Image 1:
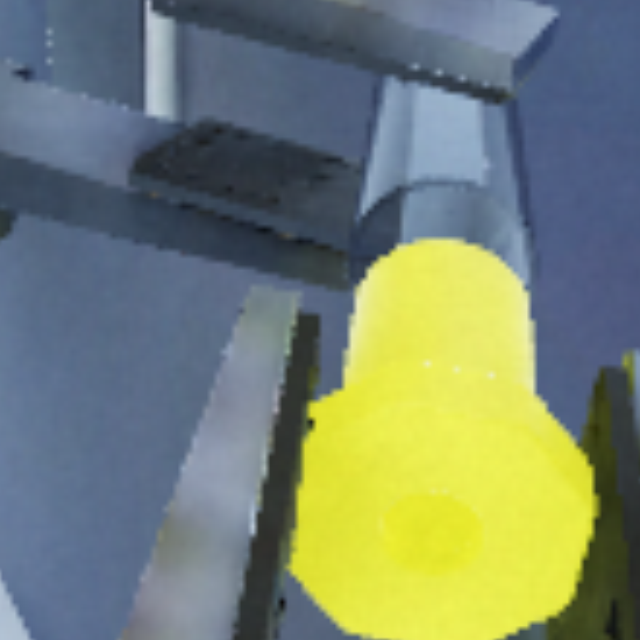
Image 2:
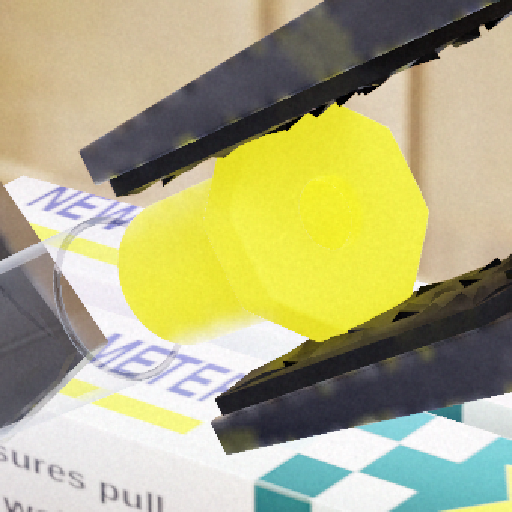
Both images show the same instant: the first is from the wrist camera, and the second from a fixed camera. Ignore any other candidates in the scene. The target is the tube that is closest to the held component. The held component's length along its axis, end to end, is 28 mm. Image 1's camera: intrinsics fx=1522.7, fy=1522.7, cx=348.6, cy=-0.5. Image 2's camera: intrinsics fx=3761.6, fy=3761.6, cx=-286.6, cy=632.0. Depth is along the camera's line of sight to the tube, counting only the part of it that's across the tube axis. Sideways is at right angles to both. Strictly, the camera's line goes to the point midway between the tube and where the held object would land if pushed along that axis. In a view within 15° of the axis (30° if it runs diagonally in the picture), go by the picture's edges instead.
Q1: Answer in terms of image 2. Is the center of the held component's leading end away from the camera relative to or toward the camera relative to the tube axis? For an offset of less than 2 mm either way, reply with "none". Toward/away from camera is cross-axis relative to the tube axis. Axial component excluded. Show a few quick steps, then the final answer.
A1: Image 2: leading end at (178, 273), tube at (122, 297)
Image 1: leading end at (442, 311), tube at (442, 268)
Let g be the gap along the axis, d the offset away from image 2's camera, and s the offset downward in image 2
s ≈ 0.0 mm
In image 2 it looks 6.5 mm out along the axis: 0.69 g + 0.72 d = 6.5
In image 1 it looks 3.9 mm out along the axis: 0.42 g - 0.88 d + 0.21 s = 3.9
Solving: g = 9.4 mm, d = 0.0 mm
Answer: none

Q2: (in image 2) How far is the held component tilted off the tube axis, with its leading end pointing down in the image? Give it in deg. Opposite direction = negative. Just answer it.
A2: -1

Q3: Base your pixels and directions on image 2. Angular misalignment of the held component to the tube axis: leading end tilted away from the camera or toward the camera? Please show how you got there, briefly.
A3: If it were straight, the held component would be seen about 45° from end-on
It's seen about 36° from end-on
Its rear end leans 45 - 36 = 9° toward the camera, so its leading end points away from the camera
Answer: away
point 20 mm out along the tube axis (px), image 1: (440, 368)
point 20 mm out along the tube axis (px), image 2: (243, 244)
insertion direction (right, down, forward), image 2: [-0.55, 0.21, 0.81]
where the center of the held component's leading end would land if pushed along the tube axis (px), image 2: (123, 297)
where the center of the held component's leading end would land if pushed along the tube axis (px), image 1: (442, 268)

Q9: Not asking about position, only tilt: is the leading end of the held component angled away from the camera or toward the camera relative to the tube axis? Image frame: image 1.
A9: toward

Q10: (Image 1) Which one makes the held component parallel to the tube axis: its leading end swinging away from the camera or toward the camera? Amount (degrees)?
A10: away, 9°

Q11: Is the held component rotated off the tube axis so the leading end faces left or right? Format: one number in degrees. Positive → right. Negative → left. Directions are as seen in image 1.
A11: 1
